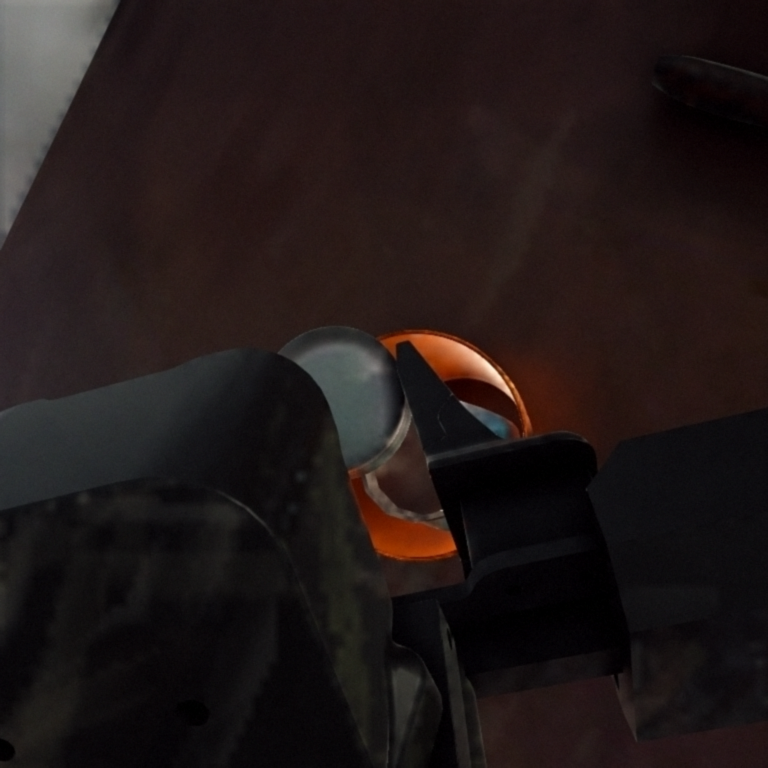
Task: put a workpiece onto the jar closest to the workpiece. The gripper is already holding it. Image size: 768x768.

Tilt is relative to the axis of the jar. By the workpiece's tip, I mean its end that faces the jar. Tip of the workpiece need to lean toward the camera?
Yes
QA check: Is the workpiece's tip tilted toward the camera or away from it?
The tip is tilted 7.5° away from the camera.
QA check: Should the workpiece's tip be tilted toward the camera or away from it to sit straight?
The tip should be tilted 7.5° toward the camera.
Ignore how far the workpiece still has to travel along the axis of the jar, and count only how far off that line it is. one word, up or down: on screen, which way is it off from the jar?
up
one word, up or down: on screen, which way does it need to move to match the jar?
down
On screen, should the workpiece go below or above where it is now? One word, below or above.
below
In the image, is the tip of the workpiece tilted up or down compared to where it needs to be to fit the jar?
down
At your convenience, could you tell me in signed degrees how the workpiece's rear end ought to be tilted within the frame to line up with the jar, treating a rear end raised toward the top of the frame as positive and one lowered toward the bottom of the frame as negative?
-10.2°
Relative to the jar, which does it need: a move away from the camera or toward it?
toward
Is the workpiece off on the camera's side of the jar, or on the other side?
the other side
